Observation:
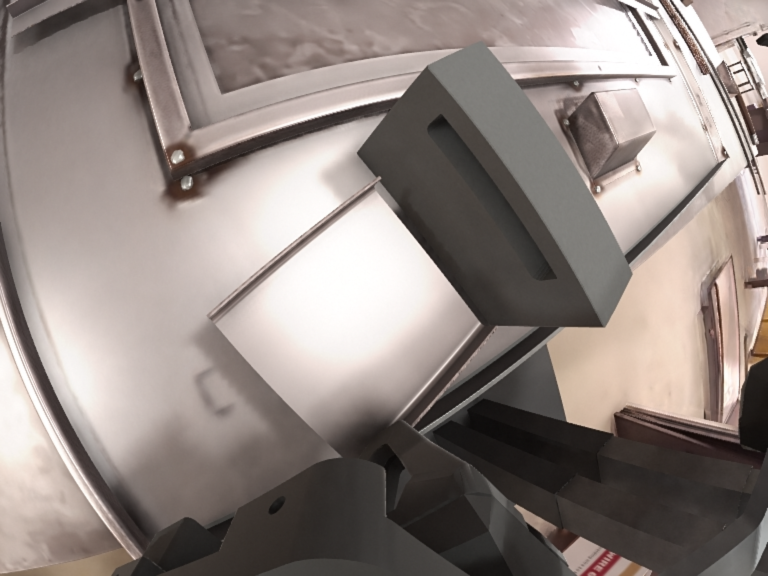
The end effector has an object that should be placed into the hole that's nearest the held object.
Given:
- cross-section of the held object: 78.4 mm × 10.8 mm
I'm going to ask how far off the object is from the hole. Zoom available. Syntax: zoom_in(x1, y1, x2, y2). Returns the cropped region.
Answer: zoom_in(230, 10, 690, 470)
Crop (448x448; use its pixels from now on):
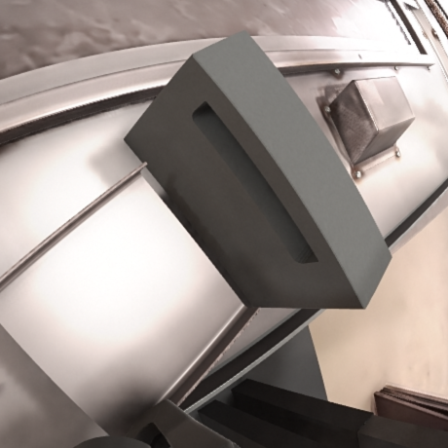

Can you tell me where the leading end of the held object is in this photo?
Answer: (200, 240)

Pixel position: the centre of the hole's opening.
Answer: (257, 187)

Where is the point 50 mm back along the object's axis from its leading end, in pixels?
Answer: (114, 324)

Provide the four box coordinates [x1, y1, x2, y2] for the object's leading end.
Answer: [139, 162, 258, 309]

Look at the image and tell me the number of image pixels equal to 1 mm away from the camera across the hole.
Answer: 1.5

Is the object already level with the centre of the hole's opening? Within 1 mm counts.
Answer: No

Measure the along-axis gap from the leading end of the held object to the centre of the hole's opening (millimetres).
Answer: 28.4 mm

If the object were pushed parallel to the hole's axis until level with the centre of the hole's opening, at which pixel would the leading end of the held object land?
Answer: (239, 202)

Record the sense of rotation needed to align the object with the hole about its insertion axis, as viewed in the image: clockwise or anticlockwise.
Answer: clockwise

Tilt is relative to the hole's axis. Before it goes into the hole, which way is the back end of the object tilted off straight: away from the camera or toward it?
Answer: The back end is tilted 3° toward the camera.

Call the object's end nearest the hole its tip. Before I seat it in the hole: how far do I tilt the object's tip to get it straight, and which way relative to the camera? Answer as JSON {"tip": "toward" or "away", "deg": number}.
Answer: {"tip": "toward", "deg": 3}

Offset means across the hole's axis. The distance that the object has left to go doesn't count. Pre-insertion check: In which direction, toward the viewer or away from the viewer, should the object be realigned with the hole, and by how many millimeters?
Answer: Toward the viewer, 16.0 mm

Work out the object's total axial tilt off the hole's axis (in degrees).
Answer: 3°
